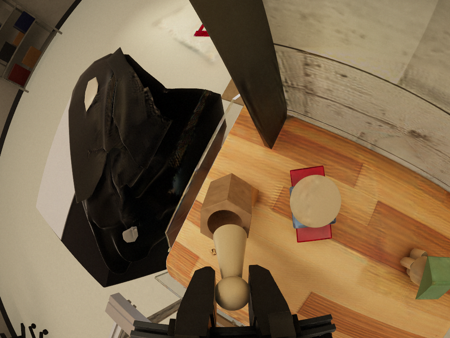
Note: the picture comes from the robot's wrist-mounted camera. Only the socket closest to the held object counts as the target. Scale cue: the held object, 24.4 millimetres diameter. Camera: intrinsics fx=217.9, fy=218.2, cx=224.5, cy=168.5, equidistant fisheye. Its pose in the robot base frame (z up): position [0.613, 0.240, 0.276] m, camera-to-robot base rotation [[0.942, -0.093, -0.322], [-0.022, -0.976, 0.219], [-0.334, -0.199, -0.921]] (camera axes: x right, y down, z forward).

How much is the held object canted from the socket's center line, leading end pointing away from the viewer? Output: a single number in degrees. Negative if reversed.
-0.7

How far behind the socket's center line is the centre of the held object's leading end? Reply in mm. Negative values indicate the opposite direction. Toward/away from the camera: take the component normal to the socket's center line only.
2.7

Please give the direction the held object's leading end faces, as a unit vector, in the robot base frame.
[-0.27, 0.58, -0.77]

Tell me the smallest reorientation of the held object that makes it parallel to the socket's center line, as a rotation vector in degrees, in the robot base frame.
[-2, -5, -3]

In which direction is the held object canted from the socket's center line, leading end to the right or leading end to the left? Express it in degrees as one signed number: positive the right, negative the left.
-6.1
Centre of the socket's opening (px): (225, 224)
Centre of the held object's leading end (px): (230, 237)
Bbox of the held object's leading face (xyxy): [213, 223, 246, 249]
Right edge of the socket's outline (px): (242, 227)
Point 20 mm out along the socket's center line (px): (222, 242)
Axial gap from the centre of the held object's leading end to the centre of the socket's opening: 10.3 mm
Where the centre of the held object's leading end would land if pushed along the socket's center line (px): (231, 228)
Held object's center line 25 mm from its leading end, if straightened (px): (227, 261)
